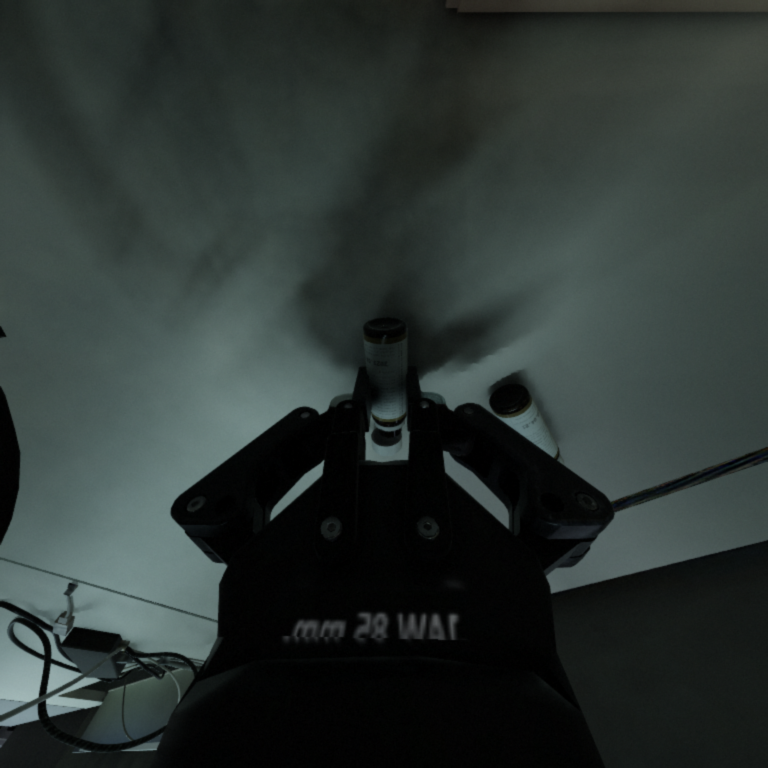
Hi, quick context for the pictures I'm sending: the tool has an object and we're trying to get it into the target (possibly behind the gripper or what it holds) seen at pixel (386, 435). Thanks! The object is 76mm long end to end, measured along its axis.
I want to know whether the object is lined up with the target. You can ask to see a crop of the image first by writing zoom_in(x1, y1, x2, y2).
zoom_in(300, 340, 420, 460)
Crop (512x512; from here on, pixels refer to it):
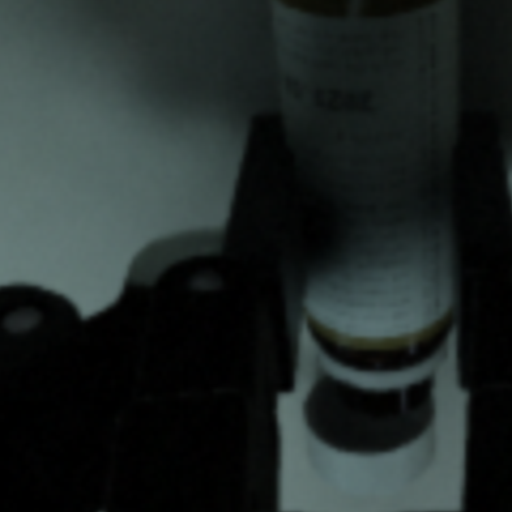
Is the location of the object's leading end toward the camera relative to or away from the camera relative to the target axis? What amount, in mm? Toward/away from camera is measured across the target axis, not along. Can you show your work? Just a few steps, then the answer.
Leading end at (384, 381), target at (369, 405)
Gap along the axis ≈ 3.4 mm
Pushed straight in, it lands at (384, 397)
Its miss has a component of 8.1 px away from the camera
Scale that way ≈ 4.28 px/mm
Offset = 8.1 / 4.28 = 1.9 mm
Final answer: away, 1.9 mm
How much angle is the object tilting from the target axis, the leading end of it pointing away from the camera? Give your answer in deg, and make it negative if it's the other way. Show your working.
Leading end at (384, 381)
50 mm back along its center line: (370, 115)
If it were straight, that would be at (371, 111)
The difference has a component of 3.6 px toward the camera
At about 3.44 px/mm, that's 3.6 / 3.44 = 1.0 mm
Its rear end leans asin(1.0 / 50) = 1° that way, so its leading end points away from the camera
Final answer: 1
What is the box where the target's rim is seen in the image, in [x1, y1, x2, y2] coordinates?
[314, 369, 423, 445]
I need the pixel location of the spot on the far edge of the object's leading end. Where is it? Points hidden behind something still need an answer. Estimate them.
(382, 347)
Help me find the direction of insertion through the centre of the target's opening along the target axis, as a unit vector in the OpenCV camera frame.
[0.05, 0.84, 0.53]
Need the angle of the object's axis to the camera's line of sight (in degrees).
46 deg
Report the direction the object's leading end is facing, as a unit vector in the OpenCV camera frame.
[0.05, 0.83, 0.55]
